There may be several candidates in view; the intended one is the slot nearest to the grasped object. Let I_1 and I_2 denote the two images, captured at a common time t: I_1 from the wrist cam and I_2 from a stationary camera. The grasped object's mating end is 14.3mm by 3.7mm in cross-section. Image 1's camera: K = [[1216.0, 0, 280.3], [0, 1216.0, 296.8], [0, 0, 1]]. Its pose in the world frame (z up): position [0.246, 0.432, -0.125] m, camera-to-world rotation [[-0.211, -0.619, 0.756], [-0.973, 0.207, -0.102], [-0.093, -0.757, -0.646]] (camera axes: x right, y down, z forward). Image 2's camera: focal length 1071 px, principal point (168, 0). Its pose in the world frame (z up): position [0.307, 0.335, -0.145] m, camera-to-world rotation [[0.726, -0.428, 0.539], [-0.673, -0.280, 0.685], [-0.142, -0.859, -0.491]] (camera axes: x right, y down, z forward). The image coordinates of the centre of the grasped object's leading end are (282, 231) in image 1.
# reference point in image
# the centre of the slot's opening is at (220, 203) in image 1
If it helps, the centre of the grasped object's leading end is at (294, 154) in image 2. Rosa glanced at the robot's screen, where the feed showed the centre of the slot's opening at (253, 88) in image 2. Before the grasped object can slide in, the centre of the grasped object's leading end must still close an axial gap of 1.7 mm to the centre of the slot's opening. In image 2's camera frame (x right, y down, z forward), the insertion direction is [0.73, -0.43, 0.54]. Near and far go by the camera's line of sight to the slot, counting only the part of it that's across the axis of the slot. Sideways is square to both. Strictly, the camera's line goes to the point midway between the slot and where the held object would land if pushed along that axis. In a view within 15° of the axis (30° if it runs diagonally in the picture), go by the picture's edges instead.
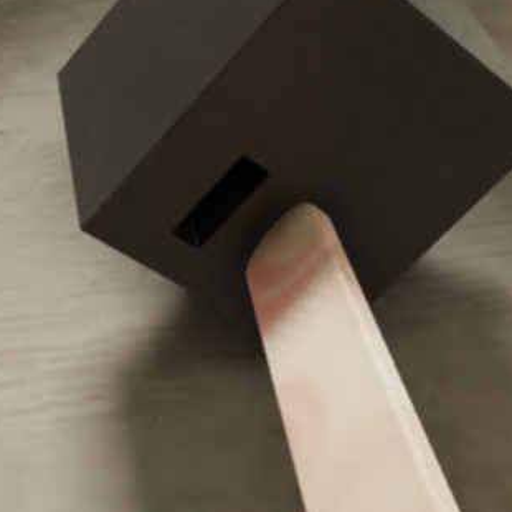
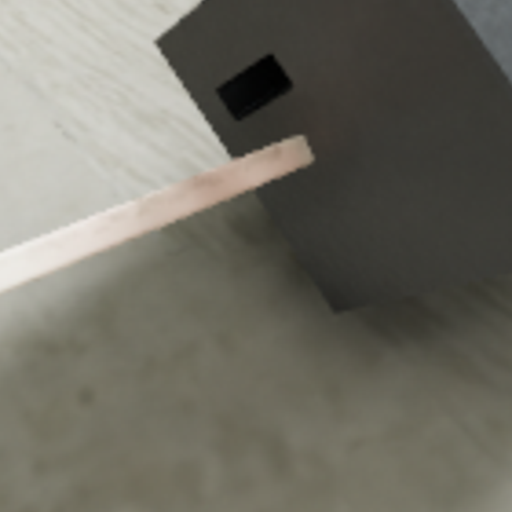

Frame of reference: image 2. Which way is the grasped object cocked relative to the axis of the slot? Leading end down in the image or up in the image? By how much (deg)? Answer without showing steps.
Down, 12°
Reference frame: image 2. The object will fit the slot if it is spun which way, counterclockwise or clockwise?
counterclockwise
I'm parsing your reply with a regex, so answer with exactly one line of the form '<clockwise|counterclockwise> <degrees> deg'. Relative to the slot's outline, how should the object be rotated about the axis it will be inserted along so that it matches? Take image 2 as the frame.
counterclockwise 2 deg
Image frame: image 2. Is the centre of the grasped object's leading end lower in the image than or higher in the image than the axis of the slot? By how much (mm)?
Lower, 10 mm
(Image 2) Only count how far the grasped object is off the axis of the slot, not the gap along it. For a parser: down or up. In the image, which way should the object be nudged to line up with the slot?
up
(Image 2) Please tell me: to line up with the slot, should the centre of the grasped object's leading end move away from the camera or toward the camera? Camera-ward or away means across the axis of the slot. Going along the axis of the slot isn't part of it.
Away
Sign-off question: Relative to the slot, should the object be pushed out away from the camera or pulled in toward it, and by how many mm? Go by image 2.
Out away from the camera, 1 mm
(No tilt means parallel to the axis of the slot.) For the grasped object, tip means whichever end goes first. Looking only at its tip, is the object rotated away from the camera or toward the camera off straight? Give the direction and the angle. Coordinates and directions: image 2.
Away from the camera, 7°
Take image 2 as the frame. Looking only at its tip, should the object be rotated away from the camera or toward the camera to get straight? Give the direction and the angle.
Toward the camera, 7°
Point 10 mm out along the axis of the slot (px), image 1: (233, 245)
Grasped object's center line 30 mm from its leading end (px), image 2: (103, 232)
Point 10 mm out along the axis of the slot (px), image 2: (198, 126)
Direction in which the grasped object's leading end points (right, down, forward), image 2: [0.78, -0.20, 0.60]
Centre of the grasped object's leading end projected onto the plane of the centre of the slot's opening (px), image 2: (303, 147)
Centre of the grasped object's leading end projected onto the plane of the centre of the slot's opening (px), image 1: (279, 225)
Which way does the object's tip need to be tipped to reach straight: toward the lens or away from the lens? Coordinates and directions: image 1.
Toward the lens, by 14°.
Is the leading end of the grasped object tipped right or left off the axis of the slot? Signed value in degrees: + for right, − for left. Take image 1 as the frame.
1
